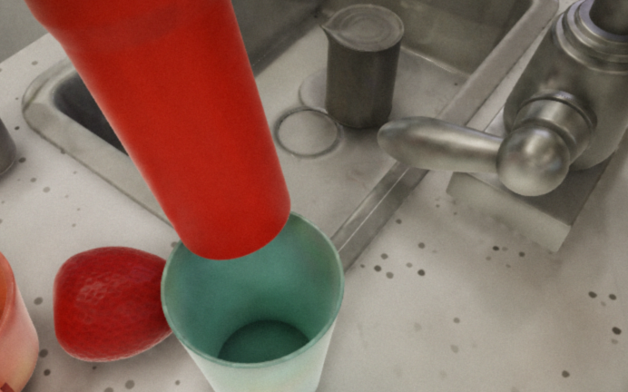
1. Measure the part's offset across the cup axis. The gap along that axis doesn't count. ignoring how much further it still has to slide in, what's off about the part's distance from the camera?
it's too far

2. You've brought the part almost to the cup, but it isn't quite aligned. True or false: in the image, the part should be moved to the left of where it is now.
False

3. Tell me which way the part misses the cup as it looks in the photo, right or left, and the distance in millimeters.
Left, 1.8 millimeters

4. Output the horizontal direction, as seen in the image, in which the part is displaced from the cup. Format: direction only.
left

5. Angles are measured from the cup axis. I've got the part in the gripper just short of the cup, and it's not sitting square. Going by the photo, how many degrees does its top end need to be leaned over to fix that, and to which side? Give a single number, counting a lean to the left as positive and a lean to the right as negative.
-11°

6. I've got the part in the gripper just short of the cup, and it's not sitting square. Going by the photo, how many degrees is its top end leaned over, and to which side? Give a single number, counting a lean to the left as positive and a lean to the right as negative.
11°

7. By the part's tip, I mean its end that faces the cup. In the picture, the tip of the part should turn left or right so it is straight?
left

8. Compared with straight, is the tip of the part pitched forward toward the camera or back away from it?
The tip is pitched forward toward the camera.

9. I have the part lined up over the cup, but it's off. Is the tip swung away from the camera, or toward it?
Toward the camera.

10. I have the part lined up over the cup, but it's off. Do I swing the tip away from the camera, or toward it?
Away from the camera.
